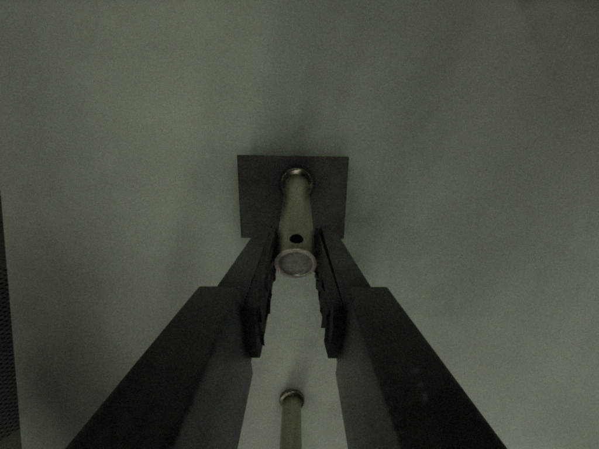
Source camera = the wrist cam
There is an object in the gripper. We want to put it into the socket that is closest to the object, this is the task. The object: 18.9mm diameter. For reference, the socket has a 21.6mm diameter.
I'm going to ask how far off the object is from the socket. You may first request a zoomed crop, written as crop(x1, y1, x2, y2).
crop(190, 20, 450, 280)
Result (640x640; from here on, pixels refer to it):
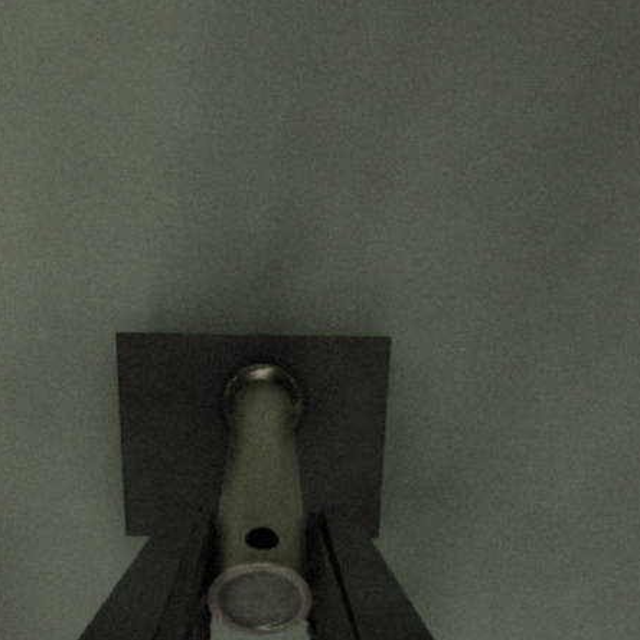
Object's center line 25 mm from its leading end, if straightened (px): (262, 398)
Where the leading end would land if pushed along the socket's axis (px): (262, 403)
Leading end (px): (262, 401)
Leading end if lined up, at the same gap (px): (263, 401)
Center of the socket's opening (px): (263, 403)
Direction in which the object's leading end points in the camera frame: [-0.01, -0.59, 0.81]

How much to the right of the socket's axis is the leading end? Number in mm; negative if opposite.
-0.2
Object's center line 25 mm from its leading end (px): (262, 452)
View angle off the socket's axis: 1°

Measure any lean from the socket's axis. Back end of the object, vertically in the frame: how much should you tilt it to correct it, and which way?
25°, up

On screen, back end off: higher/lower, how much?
Lower, 25°
